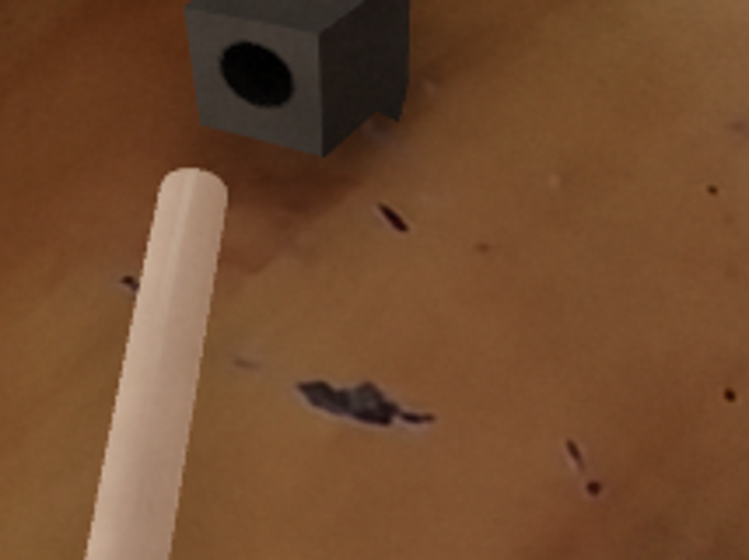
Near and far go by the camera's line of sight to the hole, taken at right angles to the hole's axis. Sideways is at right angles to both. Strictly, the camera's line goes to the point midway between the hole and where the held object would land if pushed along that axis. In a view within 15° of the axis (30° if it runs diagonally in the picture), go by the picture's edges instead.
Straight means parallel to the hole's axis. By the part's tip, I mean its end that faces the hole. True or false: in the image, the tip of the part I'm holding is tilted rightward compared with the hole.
False

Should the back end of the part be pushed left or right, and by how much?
Left, 24°

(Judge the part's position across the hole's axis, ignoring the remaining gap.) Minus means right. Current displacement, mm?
-9 mm

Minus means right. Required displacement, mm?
9 mm

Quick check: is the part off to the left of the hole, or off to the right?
It's off to the right.
